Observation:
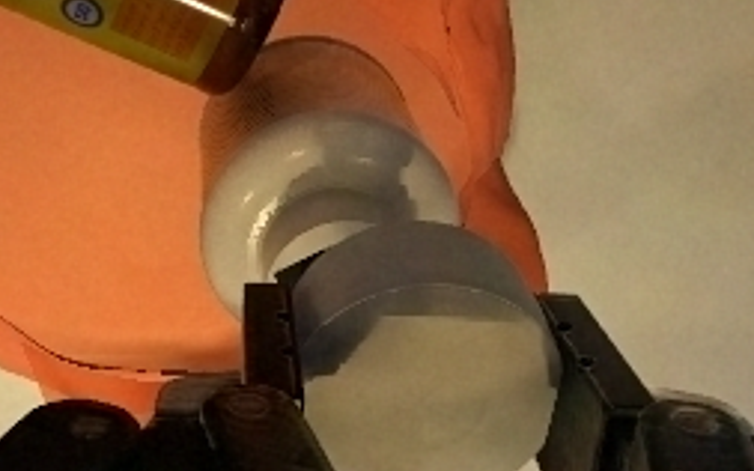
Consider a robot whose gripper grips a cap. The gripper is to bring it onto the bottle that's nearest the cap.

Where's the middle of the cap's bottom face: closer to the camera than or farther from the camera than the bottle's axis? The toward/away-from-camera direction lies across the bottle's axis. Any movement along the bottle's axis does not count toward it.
closer

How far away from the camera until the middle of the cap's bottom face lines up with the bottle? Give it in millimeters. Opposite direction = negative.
+13.9

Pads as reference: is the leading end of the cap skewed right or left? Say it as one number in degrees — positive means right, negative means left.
+0.5

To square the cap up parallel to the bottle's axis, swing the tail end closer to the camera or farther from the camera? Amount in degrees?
closer, 3.6 deg

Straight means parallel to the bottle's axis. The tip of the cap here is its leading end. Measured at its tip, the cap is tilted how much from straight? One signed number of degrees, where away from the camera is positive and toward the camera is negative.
-3.6°

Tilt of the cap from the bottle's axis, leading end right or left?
right

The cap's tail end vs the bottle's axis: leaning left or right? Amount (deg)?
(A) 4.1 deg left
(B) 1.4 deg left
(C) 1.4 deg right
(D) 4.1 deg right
A
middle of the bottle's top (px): (343,293)
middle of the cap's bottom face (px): (406,328)
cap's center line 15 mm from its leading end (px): (419,386)
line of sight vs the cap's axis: 35.1 deg
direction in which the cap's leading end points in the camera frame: [0.06, -0.54, 0.84]
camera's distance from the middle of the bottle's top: 21.6 cm
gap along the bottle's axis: 42.2 mm
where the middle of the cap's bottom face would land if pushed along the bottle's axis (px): (367,218)
